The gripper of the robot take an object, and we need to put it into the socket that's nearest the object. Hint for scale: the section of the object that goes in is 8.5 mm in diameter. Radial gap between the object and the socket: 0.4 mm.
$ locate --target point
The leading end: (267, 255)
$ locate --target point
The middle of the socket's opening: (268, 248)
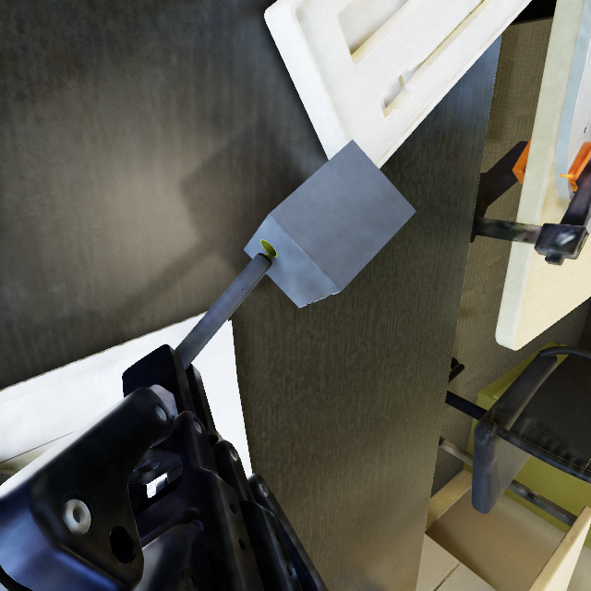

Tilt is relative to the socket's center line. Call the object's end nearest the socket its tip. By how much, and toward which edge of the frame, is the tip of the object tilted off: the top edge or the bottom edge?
5.8° toward the top edge
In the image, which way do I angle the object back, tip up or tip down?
Tip down
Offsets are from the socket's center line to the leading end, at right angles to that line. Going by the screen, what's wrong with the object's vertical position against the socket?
It's low
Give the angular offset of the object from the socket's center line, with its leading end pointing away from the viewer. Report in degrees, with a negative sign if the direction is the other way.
+5.4
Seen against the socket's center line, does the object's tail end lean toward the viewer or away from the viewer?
Toward
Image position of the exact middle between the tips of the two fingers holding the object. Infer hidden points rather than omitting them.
(161, 372)
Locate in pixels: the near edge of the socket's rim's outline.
(271, 245)
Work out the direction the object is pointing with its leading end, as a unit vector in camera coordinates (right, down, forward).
[0.56, -0.73, 0.39]
